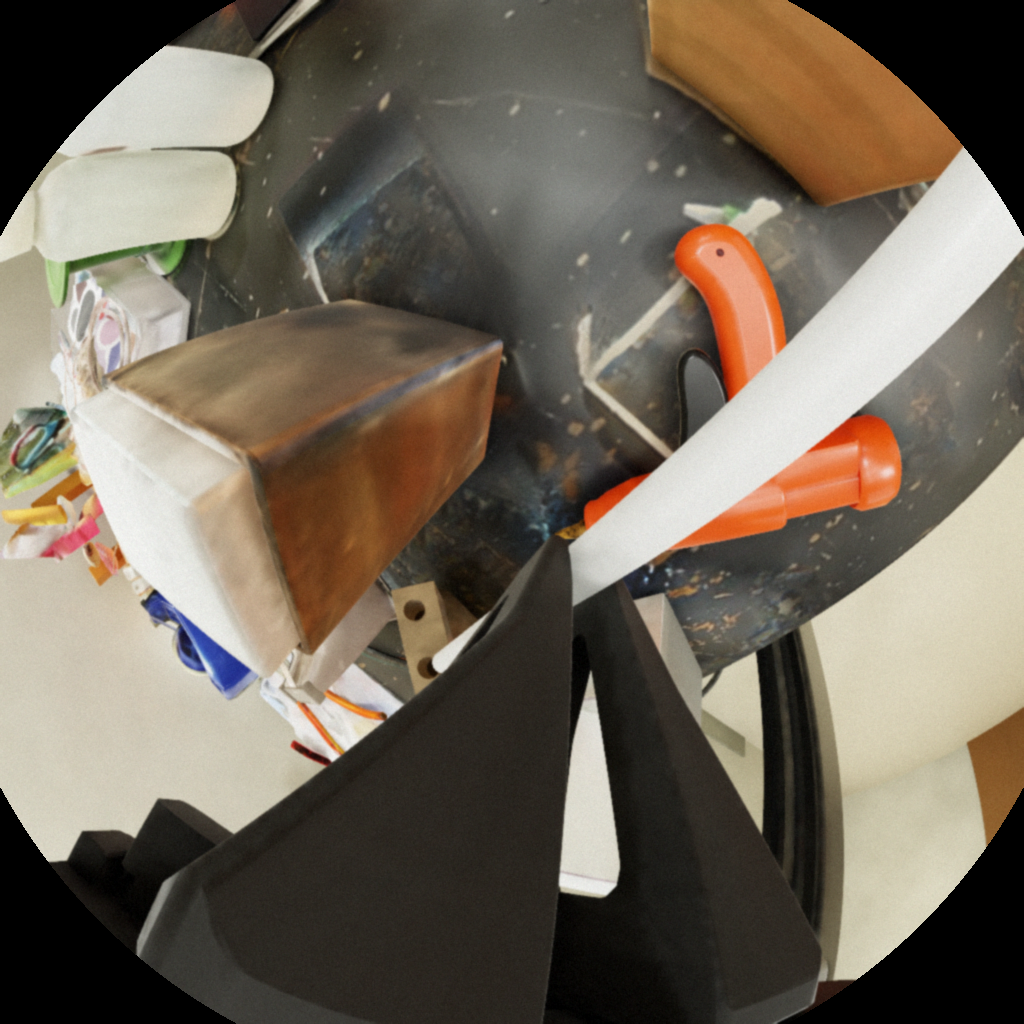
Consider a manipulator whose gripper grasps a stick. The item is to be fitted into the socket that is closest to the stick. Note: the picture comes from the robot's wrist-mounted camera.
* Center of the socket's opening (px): [428, 667]
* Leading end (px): [442, 662]
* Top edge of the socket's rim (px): [428, 656]
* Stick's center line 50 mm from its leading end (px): [472, 643]
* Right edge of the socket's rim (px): [439, 668]
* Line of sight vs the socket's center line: 7°
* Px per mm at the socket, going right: 2.0
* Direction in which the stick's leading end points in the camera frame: [-0.37, 0.47, 0.80]
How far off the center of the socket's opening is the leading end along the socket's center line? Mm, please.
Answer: Can't tell exactly when looking along the axis: about 5 to 26 mm. A look from the side would help.
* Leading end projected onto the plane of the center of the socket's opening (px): [444, 663]
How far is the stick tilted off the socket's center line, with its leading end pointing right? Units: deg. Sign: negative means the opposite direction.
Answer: -17
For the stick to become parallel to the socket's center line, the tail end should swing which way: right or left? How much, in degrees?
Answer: Left, 17°
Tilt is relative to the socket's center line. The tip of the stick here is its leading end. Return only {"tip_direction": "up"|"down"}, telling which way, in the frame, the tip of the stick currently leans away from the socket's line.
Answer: {"tip_direction": "down"}
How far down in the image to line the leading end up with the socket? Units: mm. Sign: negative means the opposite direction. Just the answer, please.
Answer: 3
